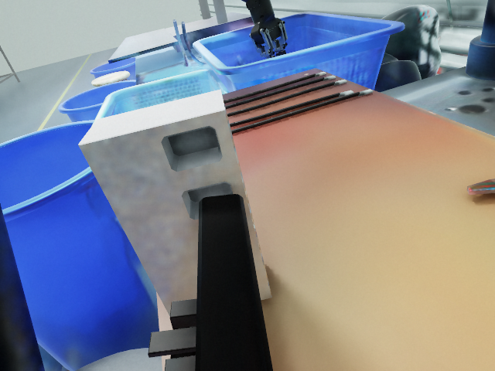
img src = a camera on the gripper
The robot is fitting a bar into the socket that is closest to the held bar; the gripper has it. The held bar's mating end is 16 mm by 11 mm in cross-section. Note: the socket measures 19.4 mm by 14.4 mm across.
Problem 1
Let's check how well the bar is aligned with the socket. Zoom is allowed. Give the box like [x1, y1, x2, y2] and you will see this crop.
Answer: [100, 110, 330, 340]
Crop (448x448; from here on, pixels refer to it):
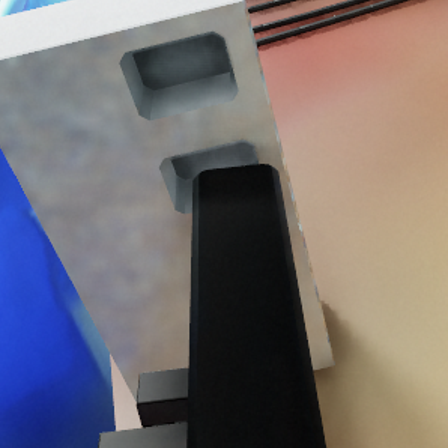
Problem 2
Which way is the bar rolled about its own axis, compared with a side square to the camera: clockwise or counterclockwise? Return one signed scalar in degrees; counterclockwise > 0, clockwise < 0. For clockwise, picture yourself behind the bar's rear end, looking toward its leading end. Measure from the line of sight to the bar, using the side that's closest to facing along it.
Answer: +2
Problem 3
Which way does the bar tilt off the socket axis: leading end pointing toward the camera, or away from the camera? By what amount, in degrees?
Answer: 1° toward
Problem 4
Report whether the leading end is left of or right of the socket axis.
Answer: Right
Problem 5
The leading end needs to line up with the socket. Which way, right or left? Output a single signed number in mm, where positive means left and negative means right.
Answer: +4.6
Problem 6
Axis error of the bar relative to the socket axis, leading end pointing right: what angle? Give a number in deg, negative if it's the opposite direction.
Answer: +1
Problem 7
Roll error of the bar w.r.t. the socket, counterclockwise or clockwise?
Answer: Clockwise
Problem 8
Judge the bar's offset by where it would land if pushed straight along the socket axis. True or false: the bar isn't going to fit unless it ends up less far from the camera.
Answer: False
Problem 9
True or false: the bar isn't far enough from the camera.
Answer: True
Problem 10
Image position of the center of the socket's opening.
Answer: (213, 177)
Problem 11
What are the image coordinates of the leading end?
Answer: (237, 186)
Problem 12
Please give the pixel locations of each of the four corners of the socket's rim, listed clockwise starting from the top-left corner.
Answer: (156, 160), (251, 137), (267, 194), (177, 216)
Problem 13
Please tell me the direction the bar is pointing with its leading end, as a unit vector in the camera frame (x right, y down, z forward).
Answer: [-0.11, -0.54, 0.84]
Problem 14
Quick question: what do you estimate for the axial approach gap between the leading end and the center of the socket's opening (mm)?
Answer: 6.7
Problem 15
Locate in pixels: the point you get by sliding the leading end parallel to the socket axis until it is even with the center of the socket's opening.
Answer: (235, 167)
